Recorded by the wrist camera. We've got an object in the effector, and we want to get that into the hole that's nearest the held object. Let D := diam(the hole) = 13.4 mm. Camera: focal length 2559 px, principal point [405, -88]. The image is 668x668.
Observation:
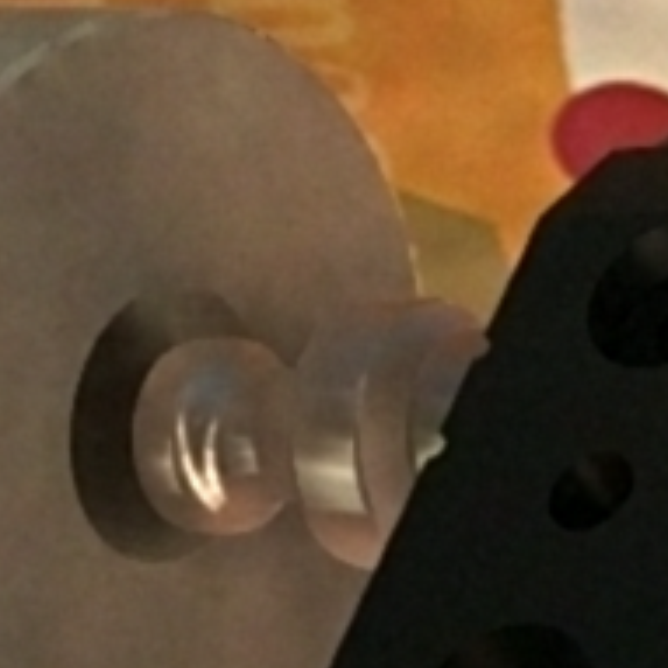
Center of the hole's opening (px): [170, 421]
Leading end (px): [180, 435]
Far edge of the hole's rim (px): [261, 435]
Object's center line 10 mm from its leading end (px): [339, 434]
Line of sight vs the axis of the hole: 47°
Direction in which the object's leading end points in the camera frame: [-0.78, 0.13, 0.61]
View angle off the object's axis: 47°
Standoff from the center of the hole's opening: 0.6 mm
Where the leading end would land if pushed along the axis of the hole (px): [171, 433]
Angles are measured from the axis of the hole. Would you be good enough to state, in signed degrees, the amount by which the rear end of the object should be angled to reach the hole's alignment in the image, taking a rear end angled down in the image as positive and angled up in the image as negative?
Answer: +6°
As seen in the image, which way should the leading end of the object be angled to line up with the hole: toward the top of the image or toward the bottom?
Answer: top
